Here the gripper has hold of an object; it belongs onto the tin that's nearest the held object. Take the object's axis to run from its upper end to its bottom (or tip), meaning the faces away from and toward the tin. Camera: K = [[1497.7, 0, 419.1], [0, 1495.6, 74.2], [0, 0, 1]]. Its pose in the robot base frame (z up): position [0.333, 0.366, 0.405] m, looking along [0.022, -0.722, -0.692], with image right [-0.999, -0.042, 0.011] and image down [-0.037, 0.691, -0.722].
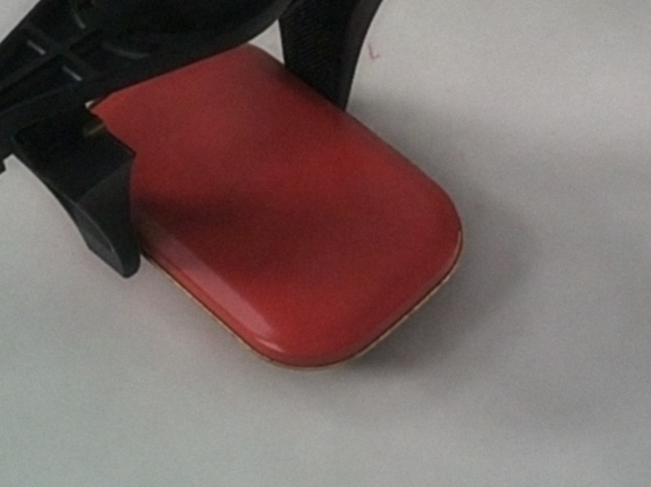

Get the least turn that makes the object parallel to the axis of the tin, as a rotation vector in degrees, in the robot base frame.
[5, 1, 0]
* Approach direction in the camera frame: [-0.01, 0.72, 0.69]
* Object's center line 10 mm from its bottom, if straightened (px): [260, 177]
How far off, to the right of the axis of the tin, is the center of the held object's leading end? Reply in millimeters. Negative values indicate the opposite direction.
2
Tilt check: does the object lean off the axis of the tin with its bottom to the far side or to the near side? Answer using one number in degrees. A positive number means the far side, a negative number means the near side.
5
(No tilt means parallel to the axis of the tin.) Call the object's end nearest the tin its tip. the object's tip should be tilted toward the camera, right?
yes
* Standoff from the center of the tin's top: 7 mm
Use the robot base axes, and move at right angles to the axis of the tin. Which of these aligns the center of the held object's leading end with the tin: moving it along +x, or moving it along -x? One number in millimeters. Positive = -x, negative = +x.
-6
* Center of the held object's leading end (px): [262, 197]
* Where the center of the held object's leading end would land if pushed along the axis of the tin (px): [263, 211]
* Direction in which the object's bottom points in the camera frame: [-0.02, 0.66, 0.75]
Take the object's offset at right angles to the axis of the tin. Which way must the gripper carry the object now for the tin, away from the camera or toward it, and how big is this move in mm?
Away from the camera, 22 mm.
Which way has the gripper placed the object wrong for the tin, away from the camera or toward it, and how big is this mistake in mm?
Toward the camera, 22 mm.
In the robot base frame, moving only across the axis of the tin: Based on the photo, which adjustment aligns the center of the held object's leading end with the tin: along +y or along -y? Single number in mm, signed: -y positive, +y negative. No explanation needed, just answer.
22
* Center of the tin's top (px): [254, 163]
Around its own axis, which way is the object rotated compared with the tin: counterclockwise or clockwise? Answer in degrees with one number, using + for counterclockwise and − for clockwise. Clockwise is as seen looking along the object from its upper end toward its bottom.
2
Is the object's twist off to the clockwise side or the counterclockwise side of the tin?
counterclockwise
